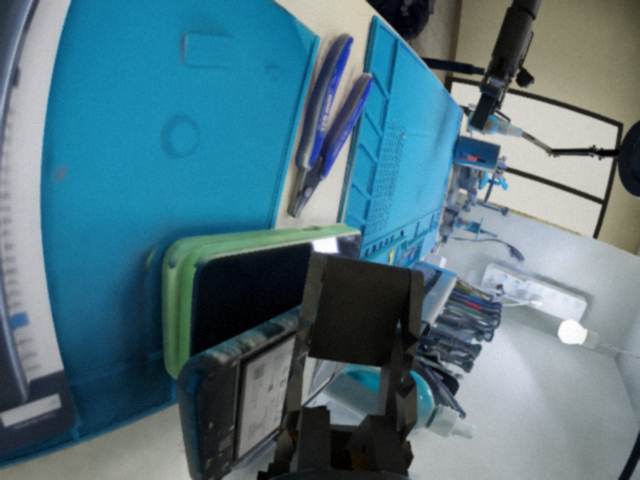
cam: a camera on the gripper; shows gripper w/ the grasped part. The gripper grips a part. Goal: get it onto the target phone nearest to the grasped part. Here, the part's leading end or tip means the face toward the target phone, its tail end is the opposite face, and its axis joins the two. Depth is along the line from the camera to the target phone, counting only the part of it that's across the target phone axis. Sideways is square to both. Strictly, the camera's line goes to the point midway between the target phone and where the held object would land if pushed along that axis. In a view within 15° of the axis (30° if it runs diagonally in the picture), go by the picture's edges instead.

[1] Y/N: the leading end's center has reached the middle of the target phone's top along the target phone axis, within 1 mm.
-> no
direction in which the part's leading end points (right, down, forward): [-0.84, -0.28, 0.45]

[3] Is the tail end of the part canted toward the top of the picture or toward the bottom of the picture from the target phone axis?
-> up

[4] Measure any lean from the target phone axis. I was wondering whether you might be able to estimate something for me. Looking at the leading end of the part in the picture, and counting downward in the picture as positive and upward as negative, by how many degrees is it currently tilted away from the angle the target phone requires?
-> +2°

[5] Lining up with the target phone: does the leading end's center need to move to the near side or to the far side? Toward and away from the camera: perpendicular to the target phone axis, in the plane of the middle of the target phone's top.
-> far side
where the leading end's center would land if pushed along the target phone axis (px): (264, 329)

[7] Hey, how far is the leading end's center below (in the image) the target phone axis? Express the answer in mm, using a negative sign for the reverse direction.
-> 29

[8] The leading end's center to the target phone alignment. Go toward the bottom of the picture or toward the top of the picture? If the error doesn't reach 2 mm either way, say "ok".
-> up
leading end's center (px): (304, 353)
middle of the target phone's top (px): (297, 295)

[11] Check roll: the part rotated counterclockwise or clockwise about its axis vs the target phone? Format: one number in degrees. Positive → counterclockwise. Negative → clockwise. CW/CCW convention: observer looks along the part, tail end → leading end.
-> 1

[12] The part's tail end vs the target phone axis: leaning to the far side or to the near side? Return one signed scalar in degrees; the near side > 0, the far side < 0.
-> -1
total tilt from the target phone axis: 3 deg
